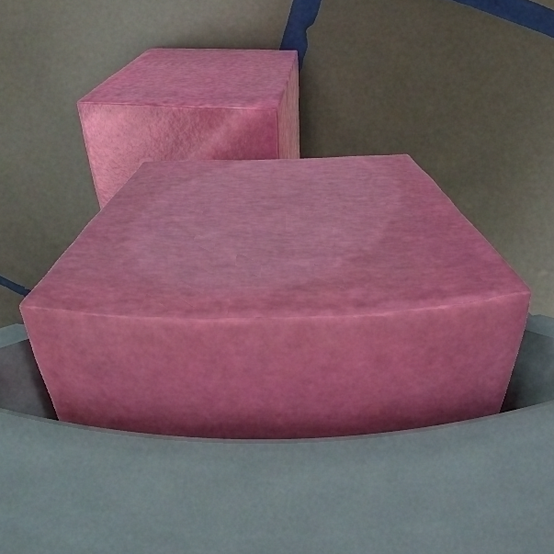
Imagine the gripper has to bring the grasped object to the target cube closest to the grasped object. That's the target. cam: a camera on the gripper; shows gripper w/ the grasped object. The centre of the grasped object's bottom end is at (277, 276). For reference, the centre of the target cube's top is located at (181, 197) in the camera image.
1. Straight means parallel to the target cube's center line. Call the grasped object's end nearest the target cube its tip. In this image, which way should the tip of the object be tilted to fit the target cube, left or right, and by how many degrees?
Right, 3.1 degrees
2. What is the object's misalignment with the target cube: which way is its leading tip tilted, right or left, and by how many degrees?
Left, 3.1 degrees
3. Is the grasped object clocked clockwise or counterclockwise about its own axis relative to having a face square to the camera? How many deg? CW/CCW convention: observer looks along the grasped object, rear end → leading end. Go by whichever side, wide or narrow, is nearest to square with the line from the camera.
counterclockwise, 1.6 deg
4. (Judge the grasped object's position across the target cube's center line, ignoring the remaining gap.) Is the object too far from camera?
No
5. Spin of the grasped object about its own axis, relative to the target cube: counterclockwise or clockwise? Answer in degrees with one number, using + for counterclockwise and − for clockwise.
0.8
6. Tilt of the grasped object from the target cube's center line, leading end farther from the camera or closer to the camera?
farther
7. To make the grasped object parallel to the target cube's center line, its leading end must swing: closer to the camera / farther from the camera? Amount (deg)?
closer, 14.2 deg
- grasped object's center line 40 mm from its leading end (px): (277, 395)
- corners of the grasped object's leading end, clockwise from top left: (141, 158), (407, 152), (391, 362), (170, 366)
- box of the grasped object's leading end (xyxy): [141, 152, 407, 366]
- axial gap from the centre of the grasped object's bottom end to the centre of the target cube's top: 29.2 mm
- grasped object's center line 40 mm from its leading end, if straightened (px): (245, 421)
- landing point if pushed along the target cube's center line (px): (291, 208)
